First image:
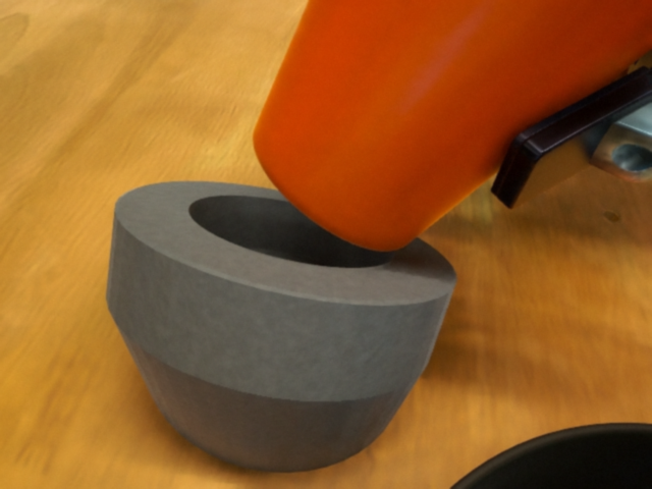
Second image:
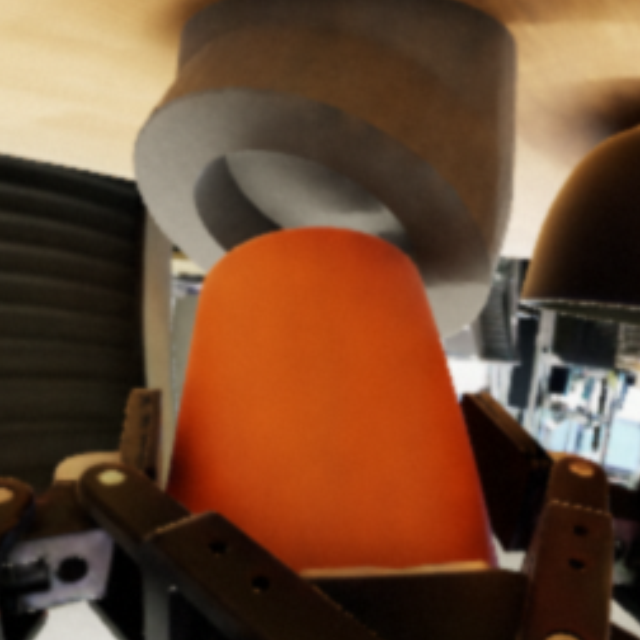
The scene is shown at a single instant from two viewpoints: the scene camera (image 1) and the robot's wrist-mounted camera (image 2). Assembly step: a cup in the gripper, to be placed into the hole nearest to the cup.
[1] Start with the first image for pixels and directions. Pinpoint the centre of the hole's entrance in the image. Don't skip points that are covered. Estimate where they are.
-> x=295, y=225
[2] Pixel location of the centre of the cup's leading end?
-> x=329, y=189
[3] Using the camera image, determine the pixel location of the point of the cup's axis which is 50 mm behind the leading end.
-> x=441, y=43
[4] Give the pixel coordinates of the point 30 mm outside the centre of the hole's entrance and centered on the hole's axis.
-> x=316, y=131
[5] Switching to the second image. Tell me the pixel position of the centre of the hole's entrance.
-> x=302, y=238
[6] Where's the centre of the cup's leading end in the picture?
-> x=310, y=285
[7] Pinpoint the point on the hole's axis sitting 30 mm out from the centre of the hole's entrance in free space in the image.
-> x=257, y=327
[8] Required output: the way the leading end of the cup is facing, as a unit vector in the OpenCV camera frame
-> [0.04, -0.91, 0.41]
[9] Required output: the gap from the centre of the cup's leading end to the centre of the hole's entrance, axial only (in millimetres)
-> 14.4 mm
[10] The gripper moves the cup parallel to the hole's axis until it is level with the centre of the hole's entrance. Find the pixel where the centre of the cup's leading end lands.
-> x=330, y=243
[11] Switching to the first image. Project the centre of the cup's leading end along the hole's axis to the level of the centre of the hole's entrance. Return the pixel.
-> x=318, y=233
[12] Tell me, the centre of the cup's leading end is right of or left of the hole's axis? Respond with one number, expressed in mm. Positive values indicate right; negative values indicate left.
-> 7.9
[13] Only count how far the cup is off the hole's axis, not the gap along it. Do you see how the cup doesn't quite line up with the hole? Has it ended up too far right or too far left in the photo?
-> It's ended up too far right.
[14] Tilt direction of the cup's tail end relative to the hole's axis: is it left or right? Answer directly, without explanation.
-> Right
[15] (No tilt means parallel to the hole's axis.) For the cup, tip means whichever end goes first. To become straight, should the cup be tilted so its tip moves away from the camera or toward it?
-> It should be tilted so its tip moves toward the camera.
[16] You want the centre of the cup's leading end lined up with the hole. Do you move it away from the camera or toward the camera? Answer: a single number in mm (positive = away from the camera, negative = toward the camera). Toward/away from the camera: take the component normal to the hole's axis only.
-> 2.8
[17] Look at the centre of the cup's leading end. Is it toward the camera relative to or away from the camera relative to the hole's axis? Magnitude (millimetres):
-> Toward, 2.8 mm
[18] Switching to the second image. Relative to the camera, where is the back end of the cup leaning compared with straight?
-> Toward the camera
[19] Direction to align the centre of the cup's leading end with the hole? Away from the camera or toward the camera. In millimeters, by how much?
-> Away, 3.8 mm
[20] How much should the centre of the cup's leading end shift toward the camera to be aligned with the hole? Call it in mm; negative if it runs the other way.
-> -3.8
